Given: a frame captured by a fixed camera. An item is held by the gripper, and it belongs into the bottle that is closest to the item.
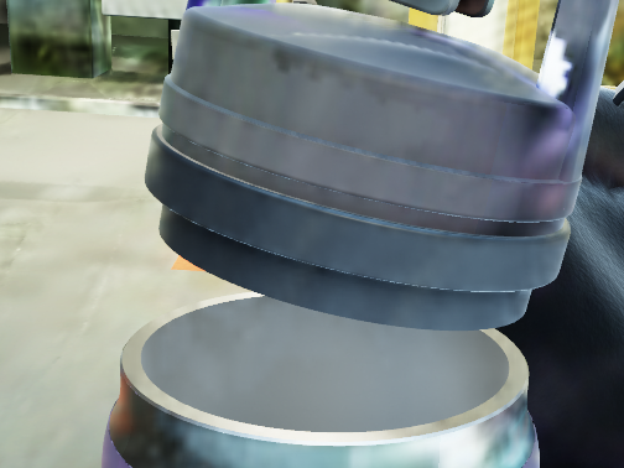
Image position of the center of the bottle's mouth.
(327, 352)

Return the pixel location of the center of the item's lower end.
(346, 260)

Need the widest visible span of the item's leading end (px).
374 px

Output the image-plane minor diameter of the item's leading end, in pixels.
96 px

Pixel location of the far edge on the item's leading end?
(345, 219)

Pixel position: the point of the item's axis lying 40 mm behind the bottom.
(394, 44)

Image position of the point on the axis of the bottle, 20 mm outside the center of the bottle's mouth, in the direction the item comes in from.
(330, 252)

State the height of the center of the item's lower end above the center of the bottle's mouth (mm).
18.2 mm

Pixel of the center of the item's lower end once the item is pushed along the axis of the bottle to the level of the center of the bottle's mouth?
(342, 351)

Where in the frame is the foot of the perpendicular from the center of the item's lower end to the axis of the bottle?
(330, 261)

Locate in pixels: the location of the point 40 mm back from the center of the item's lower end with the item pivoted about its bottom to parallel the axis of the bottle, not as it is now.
(354, 39)

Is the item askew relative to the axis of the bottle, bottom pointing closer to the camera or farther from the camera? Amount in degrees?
Closer, 2 deg

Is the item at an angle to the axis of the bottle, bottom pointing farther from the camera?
No

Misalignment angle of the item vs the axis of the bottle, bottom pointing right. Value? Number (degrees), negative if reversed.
-10

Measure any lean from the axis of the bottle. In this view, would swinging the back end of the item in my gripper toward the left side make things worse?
No

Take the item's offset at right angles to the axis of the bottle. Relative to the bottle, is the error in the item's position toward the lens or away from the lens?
Away from the lens

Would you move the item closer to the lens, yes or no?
Yes

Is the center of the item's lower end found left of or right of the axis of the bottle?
Right

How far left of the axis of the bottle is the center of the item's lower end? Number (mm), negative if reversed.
-2.9
